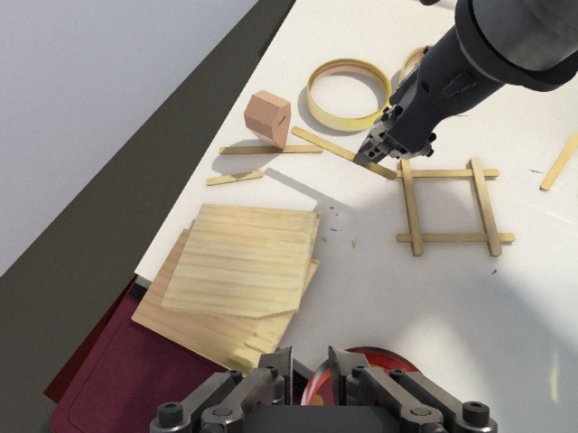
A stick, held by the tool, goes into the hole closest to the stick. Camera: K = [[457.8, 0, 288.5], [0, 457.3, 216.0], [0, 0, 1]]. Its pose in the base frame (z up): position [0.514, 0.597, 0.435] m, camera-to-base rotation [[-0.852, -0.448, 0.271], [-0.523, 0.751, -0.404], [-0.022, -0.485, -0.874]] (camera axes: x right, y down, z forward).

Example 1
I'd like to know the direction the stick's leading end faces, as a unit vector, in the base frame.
[1.00, 0.00, 0.00]
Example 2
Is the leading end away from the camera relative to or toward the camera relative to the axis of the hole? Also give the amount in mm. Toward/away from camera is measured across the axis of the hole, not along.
Can't tell exactly from this view: somewhere between 0 mm and 12 mm away. A closer look or another angle would help.
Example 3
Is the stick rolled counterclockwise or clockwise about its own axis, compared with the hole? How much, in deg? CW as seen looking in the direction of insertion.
Hard to tell from this view: somewhere between 41 degrees clockwise and 8 degrees counterclockwise. A closer look or another angle would help.
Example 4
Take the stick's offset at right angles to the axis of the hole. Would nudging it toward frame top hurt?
No
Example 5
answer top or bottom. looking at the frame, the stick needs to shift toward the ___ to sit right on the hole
top
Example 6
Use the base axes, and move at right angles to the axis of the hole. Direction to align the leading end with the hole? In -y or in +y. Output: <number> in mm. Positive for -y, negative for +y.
0
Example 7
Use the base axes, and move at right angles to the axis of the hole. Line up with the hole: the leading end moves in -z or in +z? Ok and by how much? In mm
+z, 5 mm
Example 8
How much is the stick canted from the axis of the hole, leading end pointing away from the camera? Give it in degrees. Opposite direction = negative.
0
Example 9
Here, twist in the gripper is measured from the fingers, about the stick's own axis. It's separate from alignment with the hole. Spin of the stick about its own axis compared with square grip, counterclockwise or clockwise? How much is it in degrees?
Can't tell exactly from this view: probably between 35 degrees clockwise and 14 degrees counterclockwise. I'd look again from closer, or from another side.
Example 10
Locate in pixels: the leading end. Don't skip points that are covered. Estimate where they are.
(291, 129)
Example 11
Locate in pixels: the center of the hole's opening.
(281, 121)
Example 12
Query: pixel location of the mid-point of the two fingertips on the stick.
(356, 161)
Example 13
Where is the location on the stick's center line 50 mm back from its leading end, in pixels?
(336, 149)
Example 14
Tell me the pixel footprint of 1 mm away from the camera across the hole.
0.4
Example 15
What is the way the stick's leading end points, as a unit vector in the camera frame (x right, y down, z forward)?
[-0.85, -0.45, 0.27]
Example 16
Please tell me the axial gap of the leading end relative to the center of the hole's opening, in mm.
12 mm
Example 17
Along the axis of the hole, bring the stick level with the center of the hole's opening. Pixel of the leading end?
(282, 124)
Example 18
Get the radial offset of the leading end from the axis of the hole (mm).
5 mm
